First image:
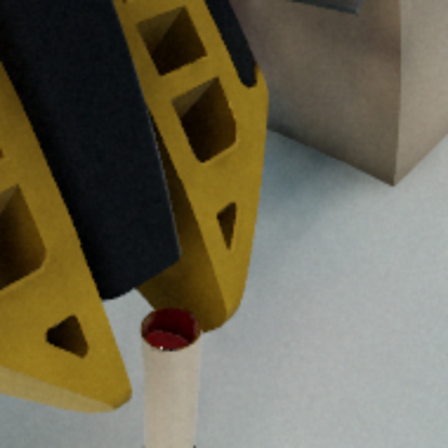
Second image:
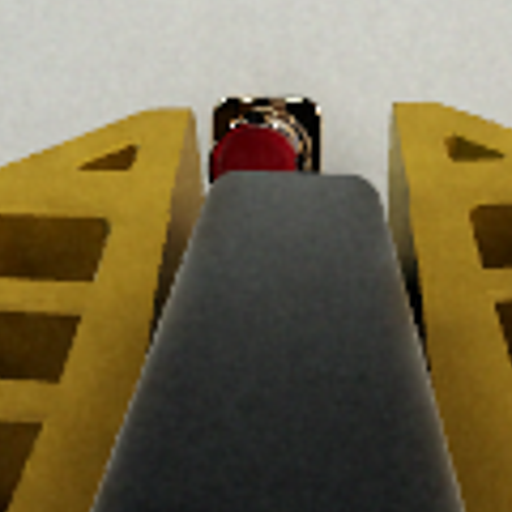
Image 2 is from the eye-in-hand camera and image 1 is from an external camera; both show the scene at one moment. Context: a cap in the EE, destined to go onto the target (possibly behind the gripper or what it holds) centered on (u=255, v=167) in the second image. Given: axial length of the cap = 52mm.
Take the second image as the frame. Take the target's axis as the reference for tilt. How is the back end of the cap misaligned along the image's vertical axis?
Tilted down
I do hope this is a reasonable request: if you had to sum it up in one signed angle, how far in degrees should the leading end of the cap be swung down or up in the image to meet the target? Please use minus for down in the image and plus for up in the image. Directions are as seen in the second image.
-11°
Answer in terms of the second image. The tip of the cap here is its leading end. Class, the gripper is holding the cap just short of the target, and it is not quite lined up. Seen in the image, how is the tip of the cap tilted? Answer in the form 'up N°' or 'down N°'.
up 11°
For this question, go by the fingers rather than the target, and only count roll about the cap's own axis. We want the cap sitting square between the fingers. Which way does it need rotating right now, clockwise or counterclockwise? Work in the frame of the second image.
It needs rotating counterclockwise, by 3°.
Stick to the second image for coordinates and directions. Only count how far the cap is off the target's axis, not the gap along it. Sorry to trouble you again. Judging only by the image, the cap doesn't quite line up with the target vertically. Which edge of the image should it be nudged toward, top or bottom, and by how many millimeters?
Top, 7 mm
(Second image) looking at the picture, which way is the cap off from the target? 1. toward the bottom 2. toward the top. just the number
1
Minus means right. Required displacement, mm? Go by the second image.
3 mm
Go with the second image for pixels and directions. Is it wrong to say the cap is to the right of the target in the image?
No
